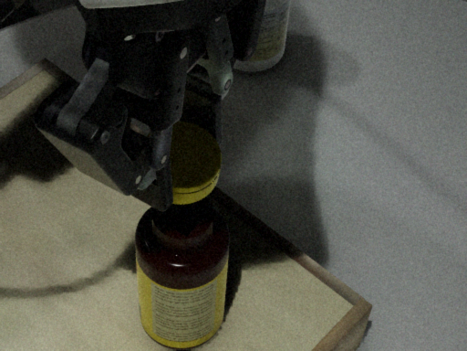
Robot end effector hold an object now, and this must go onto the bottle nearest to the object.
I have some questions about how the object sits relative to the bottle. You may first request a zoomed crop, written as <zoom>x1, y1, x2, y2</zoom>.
<zoom>60, 100, 230, 270</zoom>
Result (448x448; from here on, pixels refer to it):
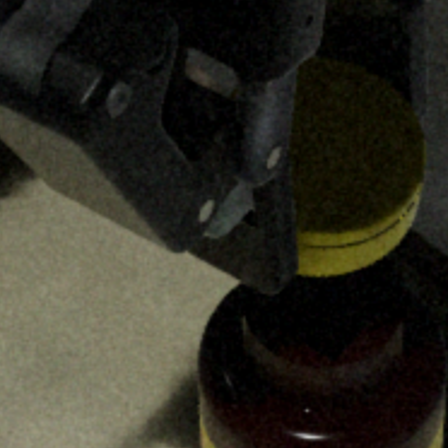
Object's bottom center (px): (312, 184)
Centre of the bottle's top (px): (323, 299)
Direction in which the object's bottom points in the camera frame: [-0.15, 0.52, 0.84]
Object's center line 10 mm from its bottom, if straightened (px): (312, 150)
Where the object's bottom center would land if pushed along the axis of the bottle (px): (312, 286)
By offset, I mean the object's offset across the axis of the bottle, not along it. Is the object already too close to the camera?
No
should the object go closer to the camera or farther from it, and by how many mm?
closer to the camera, 3.1 mm
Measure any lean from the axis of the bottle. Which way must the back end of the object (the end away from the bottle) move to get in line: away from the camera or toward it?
Away from the camera
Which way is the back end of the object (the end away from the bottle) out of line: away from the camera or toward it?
Toward it
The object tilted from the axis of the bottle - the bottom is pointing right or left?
Left
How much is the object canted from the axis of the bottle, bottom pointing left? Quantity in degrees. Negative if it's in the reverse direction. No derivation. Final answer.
+6
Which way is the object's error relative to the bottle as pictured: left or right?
Left
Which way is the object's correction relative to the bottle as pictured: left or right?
Right
